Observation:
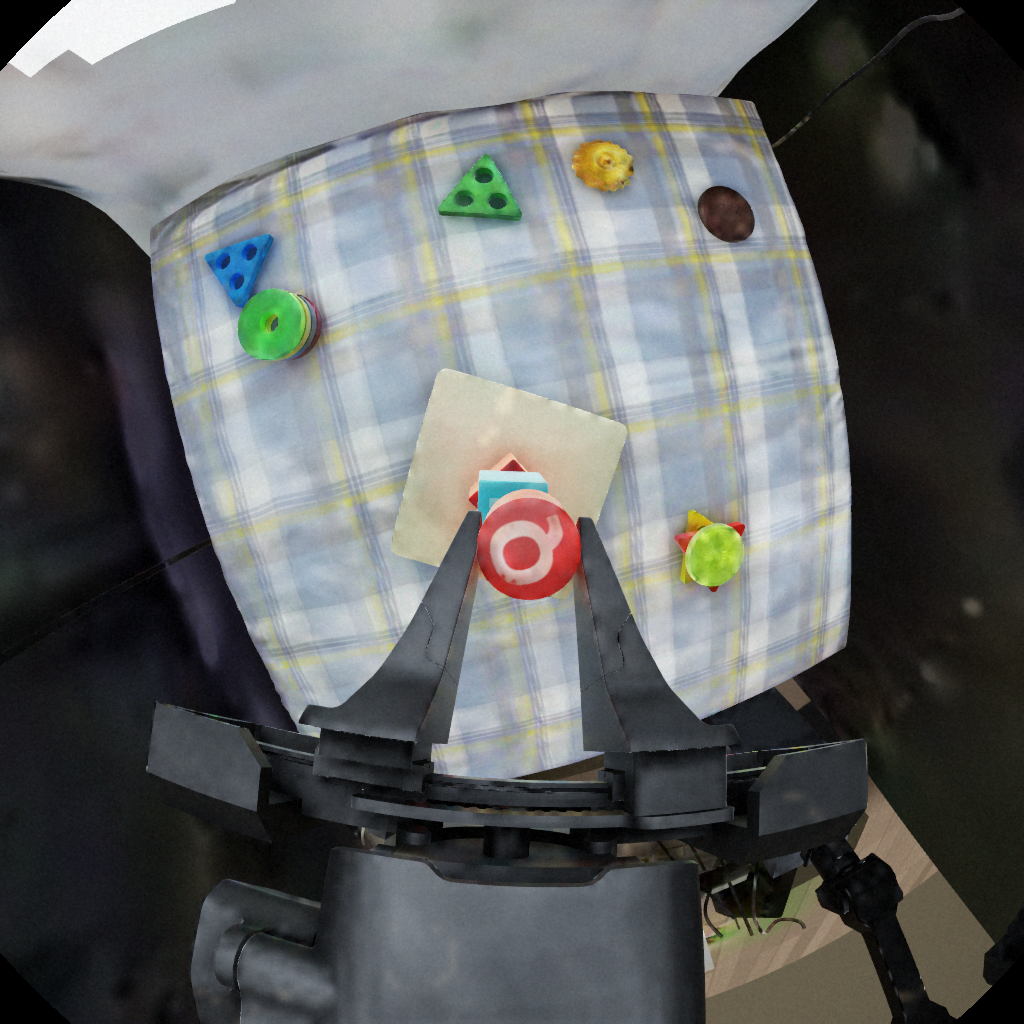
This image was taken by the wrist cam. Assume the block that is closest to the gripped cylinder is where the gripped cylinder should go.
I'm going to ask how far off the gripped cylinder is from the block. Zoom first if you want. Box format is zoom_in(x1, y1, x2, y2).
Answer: zoom_in(470, 430, 630, 590)
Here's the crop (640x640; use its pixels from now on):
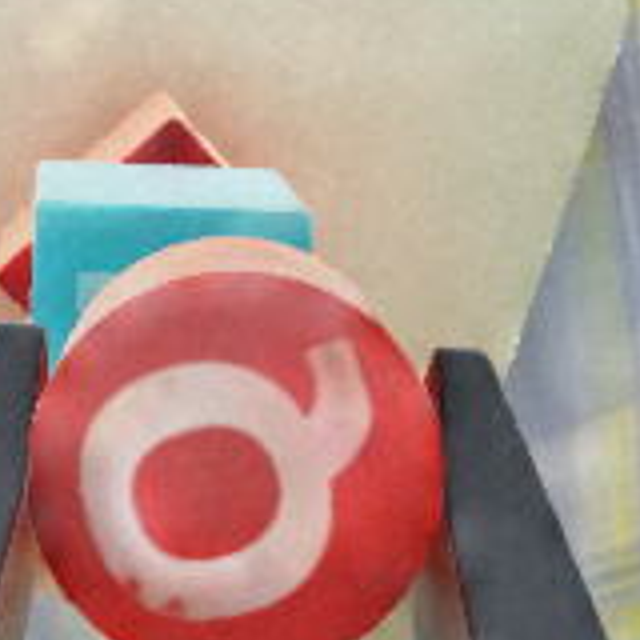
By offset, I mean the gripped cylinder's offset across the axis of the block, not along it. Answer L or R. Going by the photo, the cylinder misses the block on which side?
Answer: R
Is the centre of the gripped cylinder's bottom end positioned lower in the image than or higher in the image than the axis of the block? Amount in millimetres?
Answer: 2.2 mm higher
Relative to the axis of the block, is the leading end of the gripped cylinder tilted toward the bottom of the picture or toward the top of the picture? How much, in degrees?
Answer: 5° down
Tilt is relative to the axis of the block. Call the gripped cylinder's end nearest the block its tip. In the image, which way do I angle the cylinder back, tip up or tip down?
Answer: Tip up
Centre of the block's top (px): (168, 345)
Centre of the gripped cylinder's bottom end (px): (229, 410)
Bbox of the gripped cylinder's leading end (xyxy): [55, 236, 404, 579]
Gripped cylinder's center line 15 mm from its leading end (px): (232, 445)
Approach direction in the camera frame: [-0.06, -0.23, 0.97]
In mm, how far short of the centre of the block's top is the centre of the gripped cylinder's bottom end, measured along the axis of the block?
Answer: Hard to tell when looking along the axis: probably 18 to 39 mm. A side view would help.
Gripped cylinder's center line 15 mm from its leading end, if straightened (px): (247, 462)
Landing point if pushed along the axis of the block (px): (200, 324)
